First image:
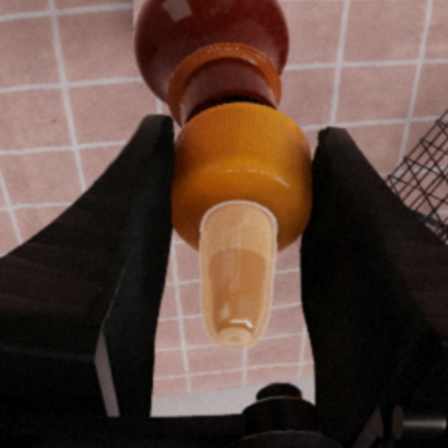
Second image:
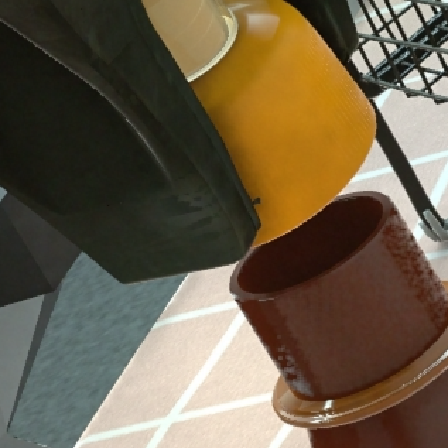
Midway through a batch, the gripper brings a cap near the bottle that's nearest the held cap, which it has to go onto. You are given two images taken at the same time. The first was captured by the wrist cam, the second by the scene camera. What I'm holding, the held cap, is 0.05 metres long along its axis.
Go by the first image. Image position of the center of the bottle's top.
[233, 132]
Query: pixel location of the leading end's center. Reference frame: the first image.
[241, 158]
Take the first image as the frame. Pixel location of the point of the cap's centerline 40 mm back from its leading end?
[240, 299]
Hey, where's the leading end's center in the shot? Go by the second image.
[269, 173]
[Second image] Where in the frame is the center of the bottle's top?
[310, 244]
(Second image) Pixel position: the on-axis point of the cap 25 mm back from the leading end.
[176, 31]
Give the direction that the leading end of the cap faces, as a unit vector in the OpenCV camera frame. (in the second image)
[0.48, 0.71, 0.52]
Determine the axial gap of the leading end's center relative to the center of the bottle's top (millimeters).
11 mm
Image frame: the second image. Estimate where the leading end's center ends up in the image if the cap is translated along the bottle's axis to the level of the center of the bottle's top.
[309, 242]
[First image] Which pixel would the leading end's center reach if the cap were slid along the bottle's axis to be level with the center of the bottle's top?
[234, 131]
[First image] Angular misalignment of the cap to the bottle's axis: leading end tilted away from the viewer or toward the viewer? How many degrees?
Toward, 1°
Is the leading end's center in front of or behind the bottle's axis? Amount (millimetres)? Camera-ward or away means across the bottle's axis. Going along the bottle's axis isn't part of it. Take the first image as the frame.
0 mm
